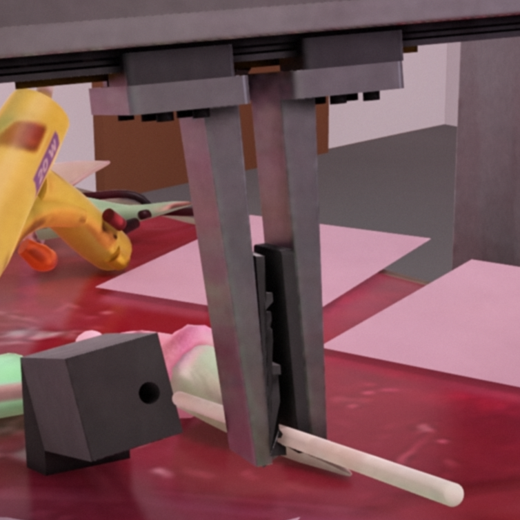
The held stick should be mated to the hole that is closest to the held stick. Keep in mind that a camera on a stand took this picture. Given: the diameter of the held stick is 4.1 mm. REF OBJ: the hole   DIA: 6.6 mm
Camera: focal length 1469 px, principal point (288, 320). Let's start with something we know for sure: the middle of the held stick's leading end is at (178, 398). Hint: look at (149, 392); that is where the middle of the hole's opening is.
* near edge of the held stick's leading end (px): (171, 397)
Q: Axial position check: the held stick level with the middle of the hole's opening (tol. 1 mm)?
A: no
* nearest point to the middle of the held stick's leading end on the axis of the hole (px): (173, 395)
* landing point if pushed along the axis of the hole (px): (154, 396)
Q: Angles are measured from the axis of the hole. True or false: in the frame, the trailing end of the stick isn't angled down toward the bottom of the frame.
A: False
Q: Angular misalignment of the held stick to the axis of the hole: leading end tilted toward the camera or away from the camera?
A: away
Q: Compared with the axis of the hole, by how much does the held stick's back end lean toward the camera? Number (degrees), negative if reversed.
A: 4.6
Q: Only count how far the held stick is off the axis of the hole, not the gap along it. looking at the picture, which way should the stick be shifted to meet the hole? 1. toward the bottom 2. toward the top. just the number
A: 2
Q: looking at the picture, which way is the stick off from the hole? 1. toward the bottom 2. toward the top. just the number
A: 1
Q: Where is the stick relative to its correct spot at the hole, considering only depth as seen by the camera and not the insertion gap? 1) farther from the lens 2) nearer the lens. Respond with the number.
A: 1
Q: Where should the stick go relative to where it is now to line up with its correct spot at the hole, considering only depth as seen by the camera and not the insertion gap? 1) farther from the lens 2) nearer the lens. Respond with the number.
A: 2
